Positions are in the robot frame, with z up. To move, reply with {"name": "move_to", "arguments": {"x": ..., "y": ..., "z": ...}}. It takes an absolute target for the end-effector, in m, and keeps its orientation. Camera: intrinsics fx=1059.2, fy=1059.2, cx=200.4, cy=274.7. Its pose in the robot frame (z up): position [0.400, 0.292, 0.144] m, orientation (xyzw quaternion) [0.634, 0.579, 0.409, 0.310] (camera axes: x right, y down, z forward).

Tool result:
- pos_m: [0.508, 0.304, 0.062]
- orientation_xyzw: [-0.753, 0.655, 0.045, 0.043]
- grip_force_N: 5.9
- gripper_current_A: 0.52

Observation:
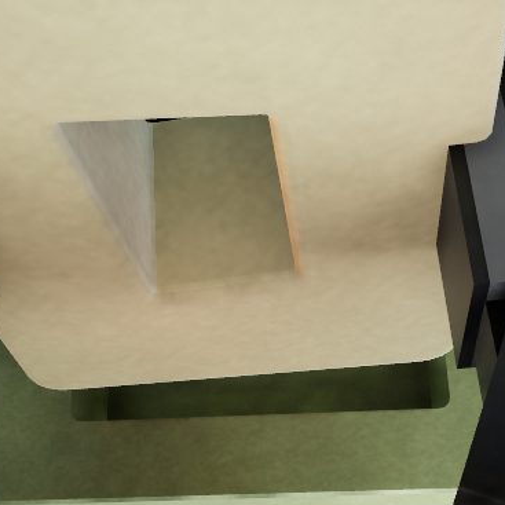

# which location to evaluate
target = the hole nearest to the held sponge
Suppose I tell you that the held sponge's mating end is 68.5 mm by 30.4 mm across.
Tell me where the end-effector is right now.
[0.508, 0.304, 0.062]

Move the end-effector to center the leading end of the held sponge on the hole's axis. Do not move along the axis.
{"name": "move_to", "arguments": {"x": 0.508, "y": 0.306, "z": 0.059}}
